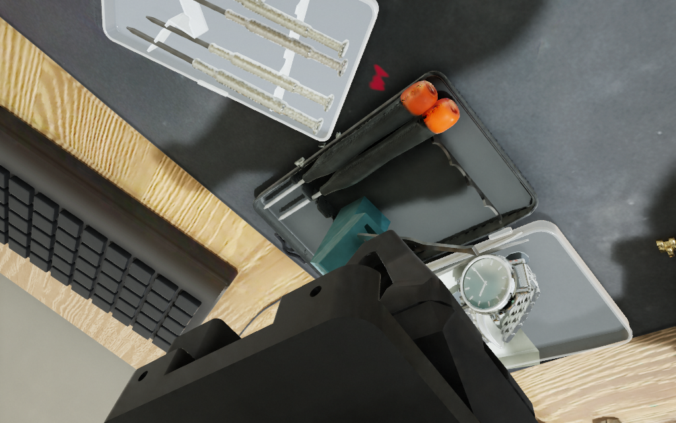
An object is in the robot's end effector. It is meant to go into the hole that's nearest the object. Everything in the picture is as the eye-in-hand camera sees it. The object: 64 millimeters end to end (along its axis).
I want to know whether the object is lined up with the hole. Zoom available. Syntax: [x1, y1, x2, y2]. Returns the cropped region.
[320, 180, 420, 280]
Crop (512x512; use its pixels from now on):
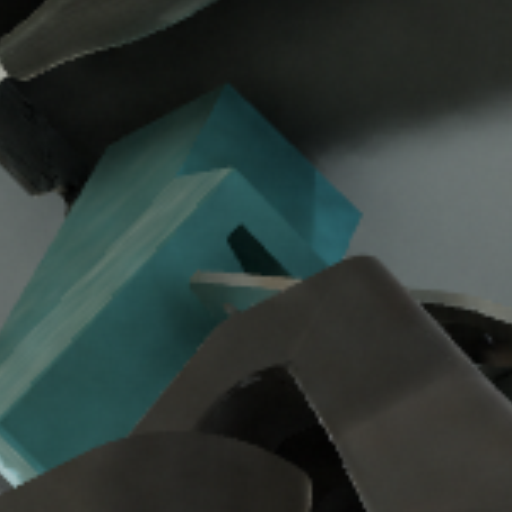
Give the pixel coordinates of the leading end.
(209, 304)
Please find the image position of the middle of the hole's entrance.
(262, 269)
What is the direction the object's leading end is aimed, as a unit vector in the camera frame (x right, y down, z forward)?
[-0.52, -0.01, 0.85]
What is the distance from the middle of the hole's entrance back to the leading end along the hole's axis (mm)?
1.4
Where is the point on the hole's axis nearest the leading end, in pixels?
(268, 268)
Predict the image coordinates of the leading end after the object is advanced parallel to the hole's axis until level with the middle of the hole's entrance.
(203, 304)
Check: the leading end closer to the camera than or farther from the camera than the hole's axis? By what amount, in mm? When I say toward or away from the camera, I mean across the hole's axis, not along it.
5.5 mm closer
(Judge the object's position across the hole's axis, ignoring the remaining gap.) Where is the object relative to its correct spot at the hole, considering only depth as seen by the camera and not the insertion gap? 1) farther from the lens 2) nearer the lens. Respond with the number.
2
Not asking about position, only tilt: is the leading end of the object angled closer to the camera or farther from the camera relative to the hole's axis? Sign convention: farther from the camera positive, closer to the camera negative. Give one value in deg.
-14
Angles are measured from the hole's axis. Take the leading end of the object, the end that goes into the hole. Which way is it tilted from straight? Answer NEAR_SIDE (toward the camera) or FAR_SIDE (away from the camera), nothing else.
NEAR_SIDE
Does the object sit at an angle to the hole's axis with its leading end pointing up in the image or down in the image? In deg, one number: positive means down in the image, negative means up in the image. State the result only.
-5
